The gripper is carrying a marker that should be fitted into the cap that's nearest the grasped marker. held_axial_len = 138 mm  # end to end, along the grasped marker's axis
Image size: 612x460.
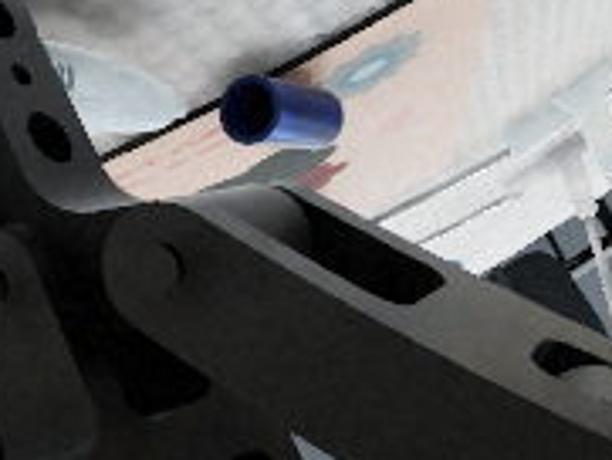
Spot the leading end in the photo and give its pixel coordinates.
(181, 109)

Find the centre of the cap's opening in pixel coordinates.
(248, 109)

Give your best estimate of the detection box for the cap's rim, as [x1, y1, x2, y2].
[224, 81, 273, 137]

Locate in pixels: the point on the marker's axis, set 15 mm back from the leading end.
(130, 101)

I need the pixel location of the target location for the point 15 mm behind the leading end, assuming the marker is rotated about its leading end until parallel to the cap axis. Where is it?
(129, 101)

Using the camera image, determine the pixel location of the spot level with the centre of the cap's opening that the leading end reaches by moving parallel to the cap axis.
(270, 122)

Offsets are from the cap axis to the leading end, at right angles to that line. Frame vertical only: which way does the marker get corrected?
Toward the top

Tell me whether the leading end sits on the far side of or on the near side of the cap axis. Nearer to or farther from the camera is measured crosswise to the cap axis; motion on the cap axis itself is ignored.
near side

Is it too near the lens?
Yes

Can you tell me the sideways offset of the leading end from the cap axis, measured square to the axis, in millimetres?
6.0
